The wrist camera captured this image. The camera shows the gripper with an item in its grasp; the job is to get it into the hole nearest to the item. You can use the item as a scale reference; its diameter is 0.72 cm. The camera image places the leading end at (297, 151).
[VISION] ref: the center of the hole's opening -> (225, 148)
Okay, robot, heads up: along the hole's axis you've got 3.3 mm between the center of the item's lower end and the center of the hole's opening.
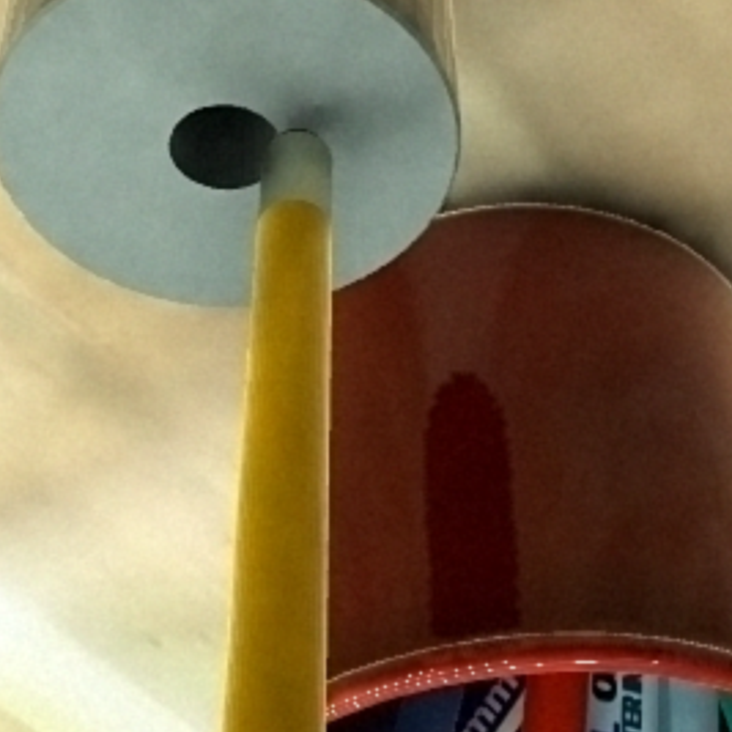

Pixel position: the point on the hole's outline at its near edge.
(226, 104)

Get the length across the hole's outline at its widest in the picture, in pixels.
114

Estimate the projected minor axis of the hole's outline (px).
84

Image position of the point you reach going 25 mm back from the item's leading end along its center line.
(292, 289)

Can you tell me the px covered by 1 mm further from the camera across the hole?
7.2

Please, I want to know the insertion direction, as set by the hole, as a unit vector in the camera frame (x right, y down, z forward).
[-0.03, -0.71, 0.70]

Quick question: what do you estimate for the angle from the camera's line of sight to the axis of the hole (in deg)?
41.8

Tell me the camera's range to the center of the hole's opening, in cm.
20.4 cm

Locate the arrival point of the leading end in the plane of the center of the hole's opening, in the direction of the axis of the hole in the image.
(298, 130)

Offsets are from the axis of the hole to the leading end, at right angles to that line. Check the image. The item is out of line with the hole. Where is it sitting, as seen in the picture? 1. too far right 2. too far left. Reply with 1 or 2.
1

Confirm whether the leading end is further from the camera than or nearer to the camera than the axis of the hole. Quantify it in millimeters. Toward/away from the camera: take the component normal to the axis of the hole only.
2.9 mm nearer

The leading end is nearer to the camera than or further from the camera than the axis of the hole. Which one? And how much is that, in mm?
2.9 mm nearer

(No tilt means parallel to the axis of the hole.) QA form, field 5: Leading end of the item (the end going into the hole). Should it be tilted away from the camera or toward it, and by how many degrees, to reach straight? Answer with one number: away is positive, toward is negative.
-11.5°

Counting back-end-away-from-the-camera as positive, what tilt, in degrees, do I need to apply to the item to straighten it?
11.5 degrees

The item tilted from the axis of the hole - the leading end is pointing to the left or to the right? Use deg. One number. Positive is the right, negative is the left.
1.0

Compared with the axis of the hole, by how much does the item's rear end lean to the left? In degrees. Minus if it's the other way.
1.0

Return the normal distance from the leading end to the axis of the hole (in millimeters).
8.0

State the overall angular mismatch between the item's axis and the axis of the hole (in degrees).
11.5
